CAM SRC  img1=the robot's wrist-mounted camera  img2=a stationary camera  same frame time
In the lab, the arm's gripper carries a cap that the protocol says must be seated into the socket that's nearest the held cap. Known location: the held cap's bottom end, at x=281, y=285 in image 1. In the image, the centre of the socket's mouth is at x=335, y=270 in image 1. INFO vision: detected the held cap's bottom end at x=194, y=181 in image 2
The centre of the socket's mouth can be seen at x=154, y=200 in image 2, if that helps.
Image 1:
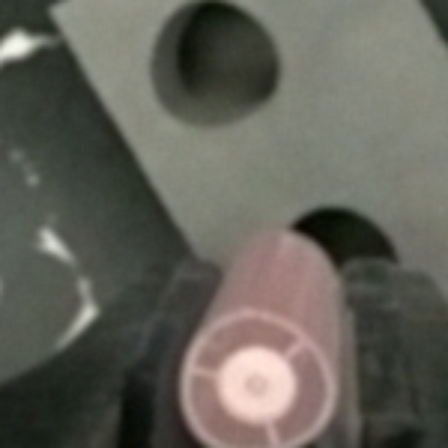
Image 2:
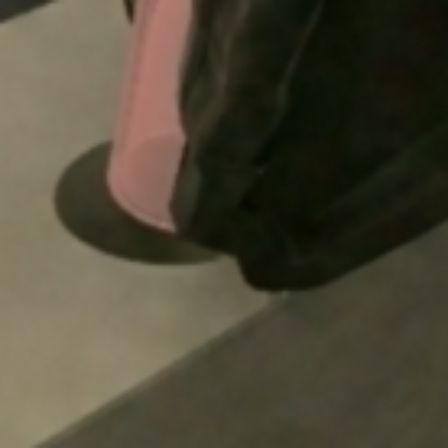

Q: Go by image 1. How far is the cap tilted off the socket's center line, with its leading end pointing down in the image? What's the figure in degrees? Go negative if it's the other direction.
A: 0
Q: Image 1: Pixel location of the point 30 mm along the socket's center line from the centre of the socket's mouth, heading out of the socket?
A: x=330, y=337
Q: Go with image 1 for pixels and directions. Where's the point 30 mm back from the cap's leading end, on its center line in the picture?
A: x=262, y=359
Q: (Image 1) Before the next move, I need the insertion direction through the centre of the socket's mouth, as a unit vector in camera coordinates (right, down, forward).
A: [0.00, -0.16, 0.99]
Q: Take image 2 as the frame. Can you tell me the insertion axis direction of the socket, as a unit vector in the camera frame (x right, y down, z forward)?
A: [-0.21, 0.86, 0.46]
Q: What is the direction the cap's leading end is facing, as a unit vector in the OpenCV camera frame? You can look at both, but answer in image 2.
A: [-0.21, 0.86, 0.46]
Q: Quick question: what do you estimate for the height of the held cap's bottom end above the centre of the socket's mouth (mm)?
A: 6 mm
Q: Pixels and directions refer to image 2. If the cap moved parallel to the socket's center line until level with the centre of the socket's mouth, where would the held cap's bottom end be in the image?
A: x=179, y=253
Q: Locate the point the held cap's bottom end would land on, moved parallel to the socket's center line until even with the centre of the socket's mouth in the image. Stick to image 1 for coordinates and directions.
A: x=284, y=273
